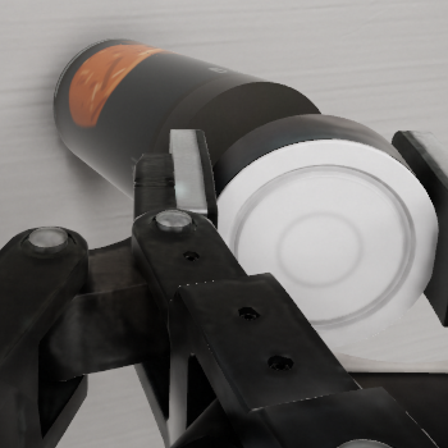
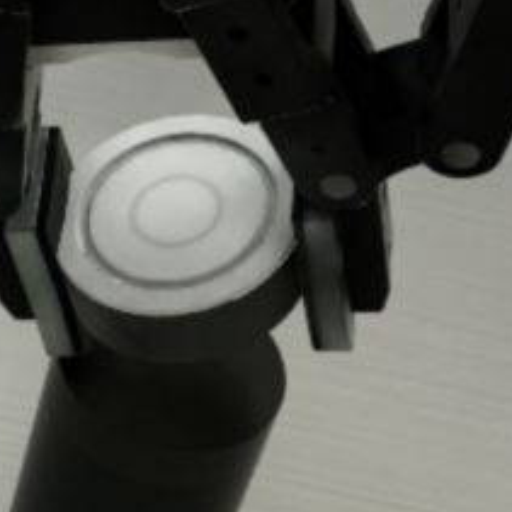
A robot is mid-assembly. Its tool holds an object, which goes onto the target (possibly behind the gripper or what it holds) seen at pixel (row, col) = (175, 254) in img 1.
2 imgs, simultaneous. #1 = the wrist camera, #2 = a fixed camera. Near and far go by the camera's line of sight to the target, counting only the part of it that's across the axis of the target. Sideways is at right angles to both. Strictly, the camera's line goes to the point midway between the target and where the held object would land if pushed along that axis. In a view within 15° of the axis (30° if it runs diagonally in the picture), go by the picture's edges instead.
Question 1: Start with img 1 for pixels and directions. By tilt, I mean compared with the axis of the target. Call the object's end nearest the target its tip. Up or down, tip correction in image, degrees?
Down 18°

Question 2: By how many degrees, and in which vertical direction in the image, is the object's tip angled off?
18° up

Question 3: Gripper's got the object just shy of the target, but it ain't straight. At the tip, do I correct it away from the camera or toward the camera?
Toward

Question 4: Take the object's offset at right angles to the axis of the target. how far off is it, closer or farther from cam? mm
closer, 1.6 mm

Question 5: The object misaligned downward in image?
Yes

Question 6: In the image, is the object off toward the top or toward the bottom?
Bottom

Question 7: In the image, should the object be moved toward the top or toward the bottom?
Top
